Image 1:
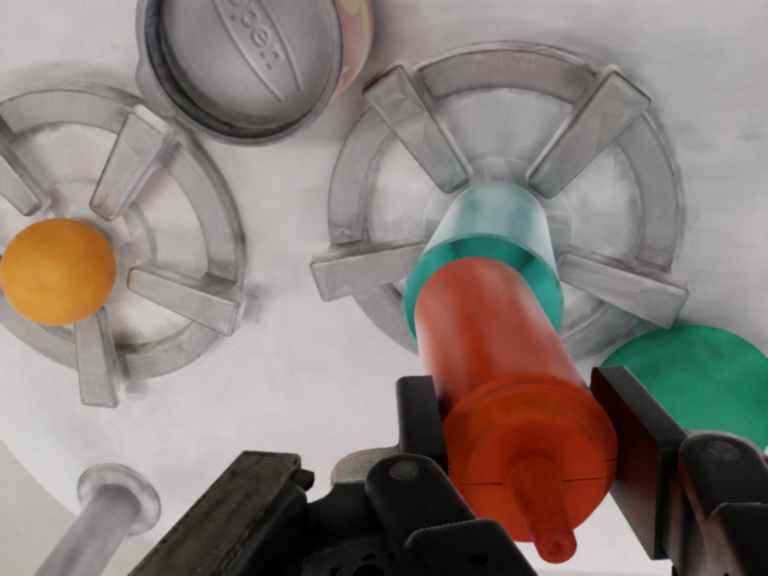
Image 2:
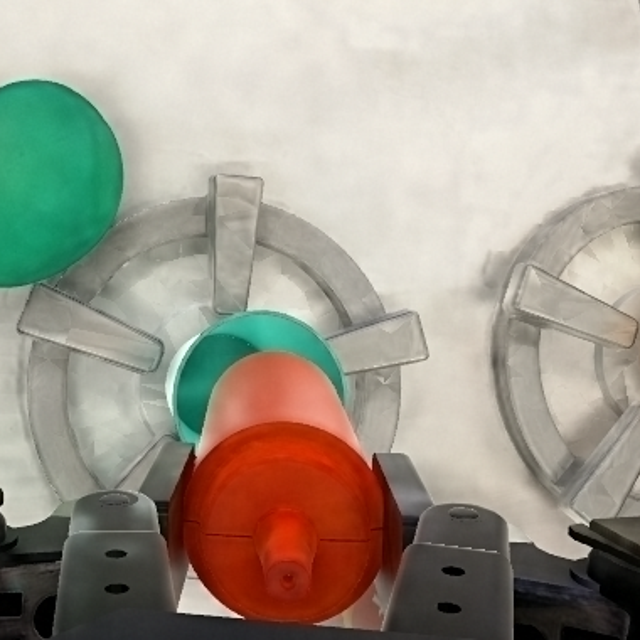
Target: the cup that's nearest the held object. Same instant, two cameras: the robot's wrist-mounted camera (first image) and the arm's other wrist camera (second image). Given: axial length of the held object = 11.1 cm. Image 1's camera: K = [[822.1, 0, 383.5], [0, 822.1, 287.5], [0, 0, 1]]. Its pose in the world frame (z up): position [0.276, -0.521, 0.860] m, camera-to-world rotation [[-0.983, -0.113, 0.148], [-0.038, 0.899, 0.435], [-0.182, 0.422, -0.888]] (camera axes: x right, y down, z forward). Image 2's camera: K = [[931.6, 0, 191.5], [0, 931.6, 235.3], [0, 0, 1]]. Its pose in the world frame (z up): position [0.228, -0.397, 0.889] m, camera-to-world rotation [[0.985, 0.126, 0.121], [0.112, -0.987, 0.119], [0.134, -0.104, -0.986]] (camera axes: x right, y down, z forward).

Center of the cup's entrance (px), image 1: (481, 309)
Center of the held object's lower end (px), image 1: (474, 313)
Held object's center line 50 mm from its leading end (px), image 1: (499, 385)
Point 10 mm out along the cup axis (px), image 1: (479, 324)
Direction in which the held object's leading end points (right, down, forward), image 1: [-0.01, -0.30, 0.95]
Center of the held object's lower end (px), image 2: (274, 416)
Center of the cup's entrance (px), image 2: (261, 400)
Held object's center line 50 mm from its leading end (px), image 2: (279, 469)
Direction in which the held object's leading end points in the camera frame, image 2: [0.07, -0.02, 1.00]
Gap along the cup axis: 10.3 mm
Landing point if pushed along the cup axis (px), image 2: (265, 413)
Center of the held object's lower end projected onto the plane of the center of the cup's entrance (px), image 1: (477, 298)
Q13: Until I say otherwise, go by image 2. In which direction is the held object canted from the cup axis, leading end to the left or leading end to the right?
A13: Right
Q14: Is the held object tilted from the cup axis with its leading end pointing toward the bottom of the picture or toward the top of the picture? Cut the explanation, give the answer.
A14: Up
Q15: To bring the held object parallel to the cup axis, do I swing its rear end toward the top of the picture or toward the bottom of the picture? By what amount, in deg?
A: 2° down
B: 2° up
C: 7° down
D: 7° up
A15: D
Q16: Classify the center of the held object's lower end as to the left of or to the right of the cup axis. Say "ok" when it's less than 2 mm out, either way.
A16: ok
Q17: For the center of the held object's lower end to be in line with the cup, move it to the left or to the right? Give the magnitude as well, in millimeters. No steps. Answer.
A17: Left, 1.2 mm
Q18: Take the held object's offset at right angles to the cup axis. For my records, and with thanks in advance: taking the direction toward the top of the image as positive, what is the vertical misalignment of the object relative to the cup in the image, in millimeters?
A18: -3.6 mm
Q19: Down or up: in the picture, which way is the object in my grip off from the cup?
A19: down
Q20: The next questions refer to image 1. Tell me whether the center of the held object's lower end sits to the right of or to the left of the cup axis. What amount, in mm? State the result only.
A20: Left, 1.8 mm
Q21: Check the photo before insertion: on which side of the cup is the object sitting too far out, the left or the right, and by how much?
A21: The left, 1.8 mm
